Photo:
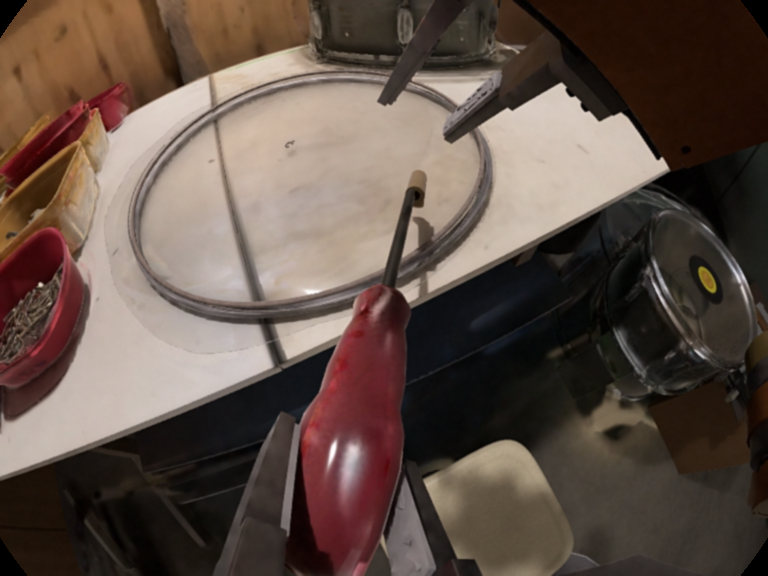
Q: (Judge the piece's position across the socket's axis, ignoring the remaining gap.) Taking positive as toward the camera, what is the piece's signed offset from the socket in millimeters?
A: +4 mm

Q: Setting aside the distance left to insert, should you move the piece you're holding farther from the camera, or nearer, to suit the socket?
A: Farther

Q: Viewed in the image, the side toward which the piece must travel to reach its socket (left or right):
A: Right

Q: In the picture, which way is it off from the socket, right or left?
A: left

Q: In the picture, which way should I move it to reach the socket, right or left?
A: right

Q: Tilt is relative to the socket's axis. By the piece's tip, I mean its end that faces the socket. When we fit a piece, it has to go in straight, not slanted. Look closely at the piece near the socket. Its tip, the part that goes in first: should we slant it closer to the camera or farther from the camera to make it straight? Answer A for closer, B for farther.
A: B

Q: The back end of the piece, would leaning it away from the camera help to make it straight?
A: No

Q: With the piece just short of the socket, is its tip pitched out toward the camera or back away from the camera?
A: Out toward the camera
